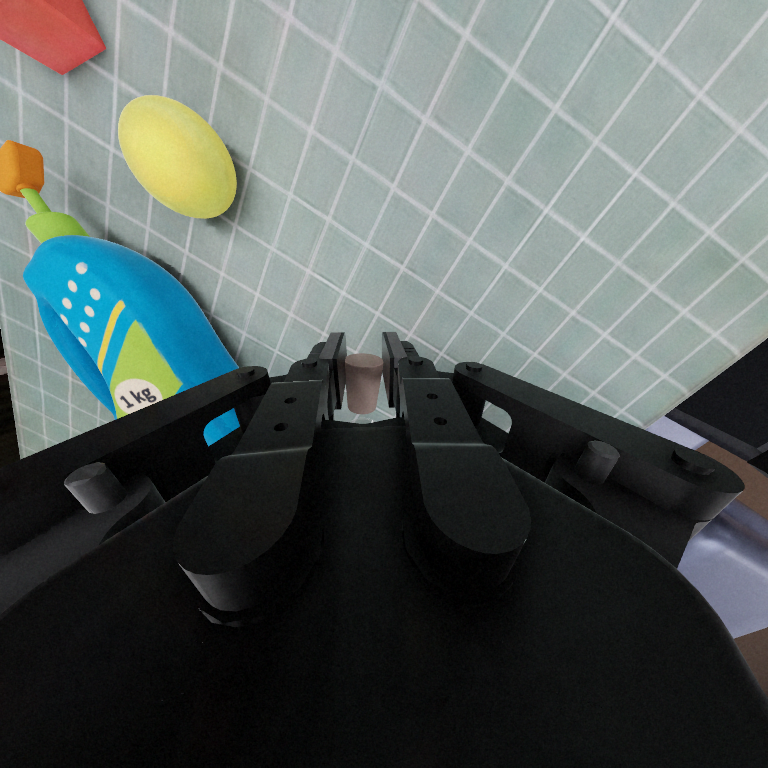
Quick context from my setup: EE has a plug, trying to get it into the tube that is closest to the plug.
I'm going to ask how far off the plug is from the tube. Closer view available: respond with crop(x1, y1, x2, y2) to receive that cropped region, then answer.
crop(280, 360, 420, 500)
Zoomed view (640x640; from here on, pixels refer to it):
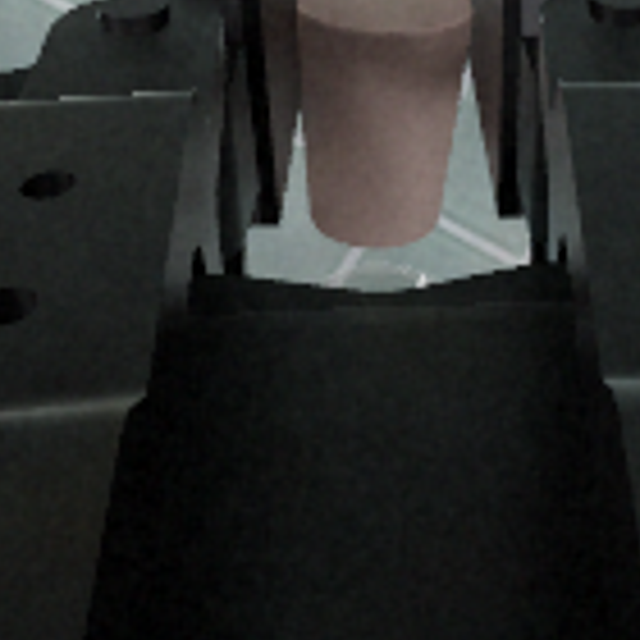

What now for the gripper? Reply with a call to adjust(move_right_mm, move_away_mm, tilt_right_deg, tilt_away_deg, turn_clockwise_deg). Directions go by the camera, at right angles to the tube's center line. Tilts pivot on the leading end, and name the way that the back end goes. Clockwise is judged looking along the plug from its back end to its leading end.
adjust(3.4, 5.4, 5, 1, 0)
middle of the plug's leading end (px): [374, 215]
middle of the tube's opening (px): [389, 303]
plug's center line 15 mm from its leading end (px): [379, 102]
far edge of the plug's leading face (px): [380, 182]
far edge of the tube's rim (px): [394, 267]
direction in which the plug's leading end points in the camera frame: [-0.08, 0.90, 0.44]
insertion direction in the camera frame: [-0.15, 0.90, 0.42]
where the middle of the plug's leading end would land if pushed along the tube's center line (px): [359, 325]
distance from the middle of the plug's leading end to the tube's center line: 6.4 mm
